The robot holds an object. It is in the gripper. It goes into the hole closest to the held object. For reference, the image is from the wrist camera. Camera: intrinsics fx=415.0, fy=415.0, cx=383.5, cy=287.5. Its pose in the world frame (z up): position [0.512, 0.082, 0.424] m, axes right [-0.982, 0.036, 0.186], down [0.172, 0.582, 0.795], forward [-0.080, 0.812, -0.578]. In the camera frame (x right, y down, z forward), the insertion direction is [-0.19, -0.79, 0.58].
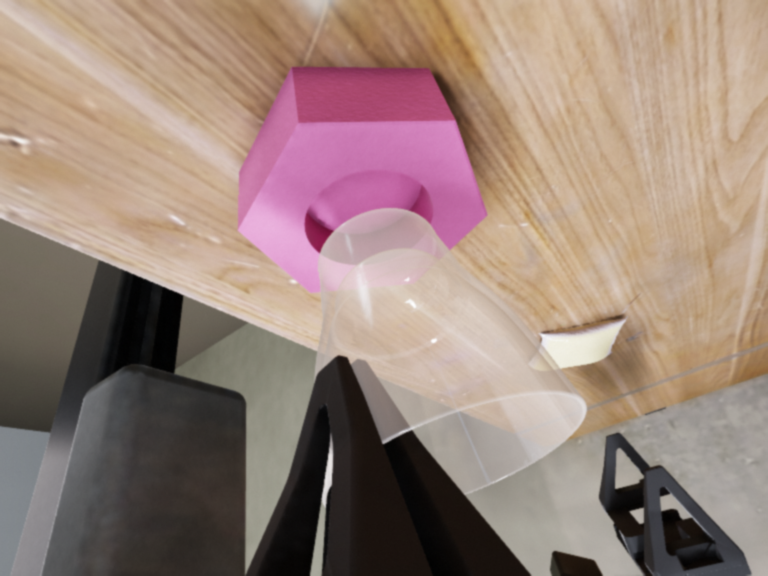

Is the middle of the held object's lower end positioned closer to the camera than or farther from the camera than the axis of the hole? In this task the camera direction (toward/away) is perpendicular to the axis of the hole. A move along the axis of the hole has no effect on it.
farther
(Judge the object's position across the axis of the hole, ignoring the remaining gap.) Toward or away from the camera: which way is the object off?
Away from the camera
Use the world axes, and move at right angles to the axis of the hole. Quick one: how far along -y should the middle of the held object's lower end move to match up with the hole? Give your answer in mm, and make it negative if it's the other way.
+6
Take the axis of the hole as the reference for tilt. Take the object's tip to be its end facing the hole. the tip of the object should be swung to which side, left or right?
right
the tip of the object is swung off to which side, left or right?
left
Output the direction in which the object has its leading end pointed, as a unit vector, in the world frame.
[0.09, 0.09, -0.99]
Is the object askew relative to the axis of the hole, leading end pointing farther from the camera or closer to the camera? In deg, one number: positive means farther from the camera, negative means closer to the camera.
+4
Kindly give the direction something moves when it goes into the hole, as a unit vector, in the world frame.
[0.00, 0.00, -1.00]
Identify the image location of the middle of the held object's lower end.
(377, 254)
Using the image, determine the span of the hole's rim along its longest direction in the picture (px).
130 px
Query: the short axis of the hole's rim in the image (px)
93 px
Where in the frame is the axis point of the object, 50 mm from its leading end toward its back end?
(407, 333)
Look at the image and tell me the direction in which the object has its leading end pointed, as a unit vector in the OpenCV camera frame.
[-0.27, -0.72, 0.64]
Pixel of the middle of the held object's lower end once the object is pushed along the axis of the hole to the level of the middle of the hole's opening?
(371, 230)
